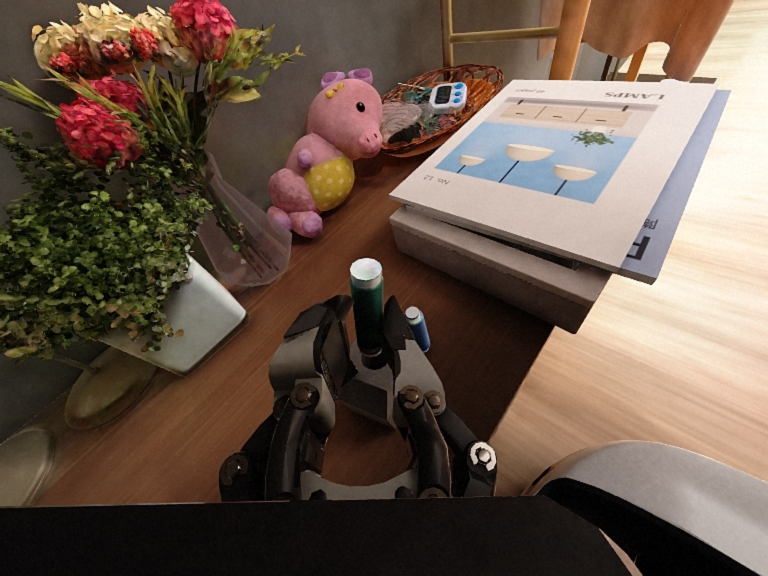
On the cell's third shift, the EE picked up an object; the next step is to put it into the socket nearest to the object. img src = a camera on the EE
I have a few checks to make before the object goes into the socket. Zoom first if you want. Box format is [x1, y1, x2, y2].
[280, 250, 460, 430]
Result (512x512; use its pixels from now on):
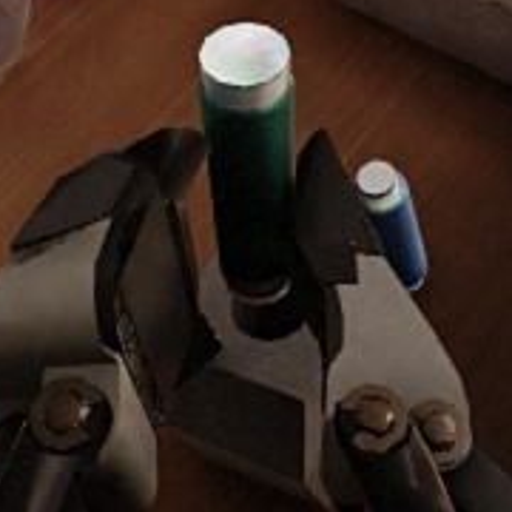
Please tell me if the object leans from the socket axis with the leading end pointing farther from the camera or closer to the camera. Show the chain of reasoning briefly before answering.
Leading end at (257,278)
50 mm back along its center line: (248,125)
If it were straight, that would be at (249,96)
The difference has a component of 26.3 px closer to the camera
At about 3.59 px/mm, that's 26.3 / 3.59 = 7.3 mm
Its tail end leans asin(7.3 / 50) = 8° that way, so its leading end points farther from the camera
Answer: farther
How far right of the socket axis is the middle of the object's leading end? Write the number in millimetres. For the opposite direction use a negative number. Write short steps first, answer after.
Leading end at (257,278), socket at (269,307)
Gap along the axis ≈ 27.0 mm
Pushed straight in, it lands at (261,351)
Its miss has a component of 9.8 px left
Scale that way ≈ 4.11 px/mm
Offset = 9.8 / 4.11 = 2.4 mm
Answer: -2.4
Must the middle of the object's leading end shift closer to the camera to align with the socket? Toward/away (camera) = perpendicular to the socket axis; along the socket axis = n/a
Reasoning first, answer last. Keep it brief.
Leading end at (257,278), socket at (269,307)
Gap along the axis ≈ 27.0 mm
Pushed straight in, it lands at (261,351)
Its miss has a component of 43.1 px closer to the camera
Scale that way ≈ 3.44 px/mm
Offset = 43.1 / 3.44 = 12.5 mm
Answer: no
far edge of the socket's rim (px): (268,276)
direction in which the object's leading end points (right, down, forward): [0.00, 0.68, 0.74]
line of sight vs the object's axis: 31°
